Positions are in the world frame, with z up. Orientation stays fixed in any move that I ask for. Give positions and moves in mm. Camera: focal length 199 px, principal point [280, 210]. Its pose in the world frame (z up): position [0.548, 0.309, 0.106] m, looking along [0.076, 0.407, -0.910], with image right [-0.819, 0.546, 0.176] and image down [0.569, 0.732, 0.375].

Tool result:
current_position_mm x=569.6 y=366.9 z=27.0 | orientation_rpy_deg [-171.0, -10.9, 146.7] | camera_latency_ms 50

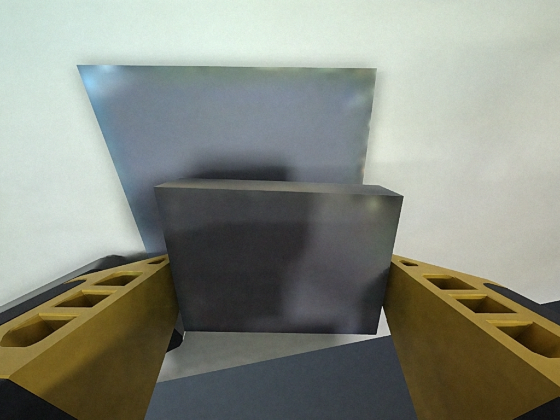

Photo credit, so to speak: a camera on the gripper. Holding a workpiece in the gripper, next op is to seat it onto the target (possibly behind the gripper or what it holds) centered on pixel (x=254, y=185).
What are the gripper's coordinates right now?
x=569.6 y=366.9 z=27.0
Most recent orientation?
[-171.0, -10.9, 146.7]
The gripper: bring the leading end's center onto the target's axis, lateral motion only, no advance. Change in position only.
x=-7.6 y=-30.6 z=0.0
